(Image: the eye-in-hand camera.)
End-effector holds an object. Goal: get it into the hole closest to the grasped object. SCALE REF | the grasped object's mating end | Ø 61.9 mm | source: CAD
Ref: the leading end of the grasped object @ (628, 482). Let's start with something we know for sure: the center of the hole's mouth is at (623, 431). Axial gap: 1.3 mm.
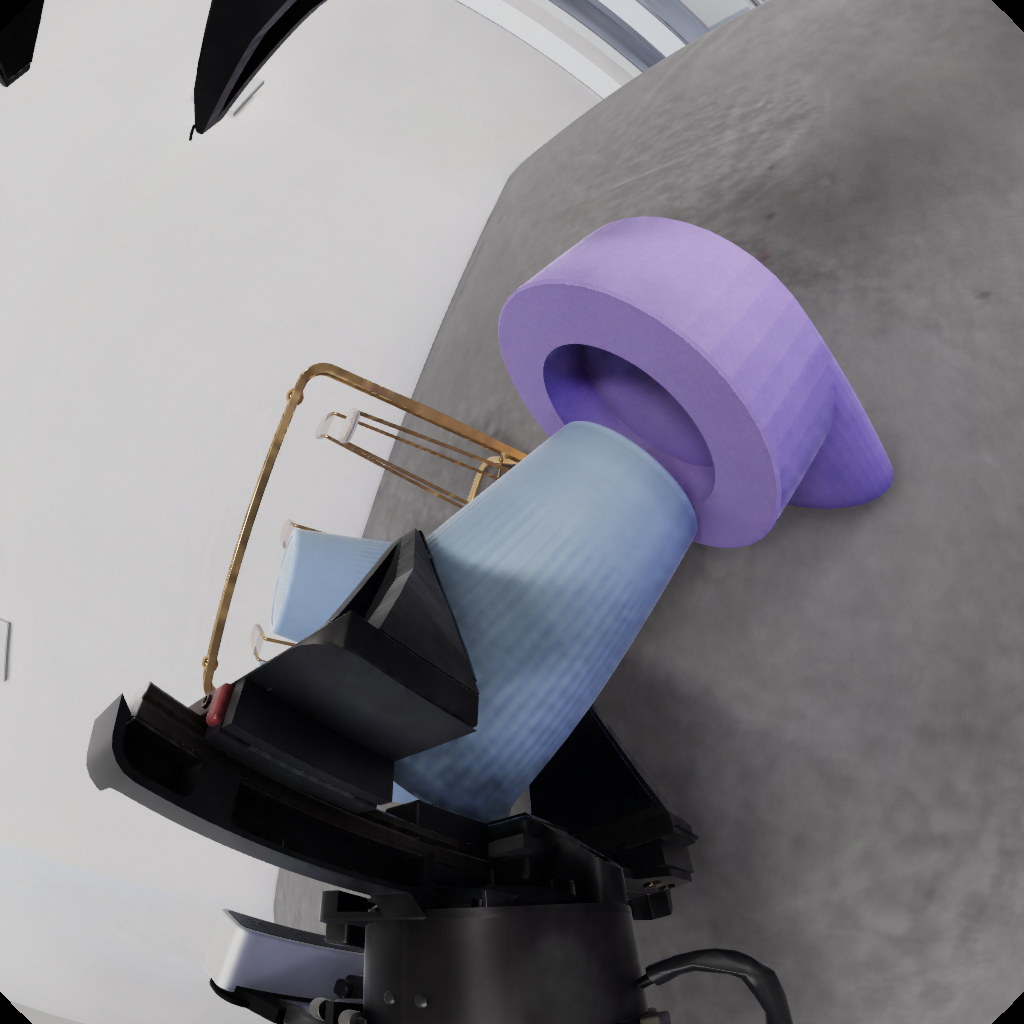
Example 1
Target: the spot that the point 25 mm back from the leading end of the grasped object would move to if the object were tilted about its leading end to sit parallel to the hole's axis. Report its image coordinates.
(581, 536)

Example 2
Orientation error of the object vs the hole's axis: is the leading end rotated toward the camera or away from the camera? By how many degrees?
1.4° toward

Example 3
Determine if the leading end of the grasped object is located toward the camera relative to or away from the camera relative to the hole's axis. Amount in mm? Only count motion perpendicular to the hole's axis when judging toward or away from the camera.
23.5 mm away

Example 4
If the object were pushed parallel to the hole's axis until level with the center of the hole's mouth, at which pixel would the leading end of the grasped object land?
(630, 479)

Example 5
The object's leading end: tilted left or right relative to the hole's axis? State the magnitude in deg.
0.7° left

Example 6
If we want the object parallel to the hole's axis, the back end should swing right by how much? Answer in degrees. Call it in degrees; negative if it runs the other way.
-0.7

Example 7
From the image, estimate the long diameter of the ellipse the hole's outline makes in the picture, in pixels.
215

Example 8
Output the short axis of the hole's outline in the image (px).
99
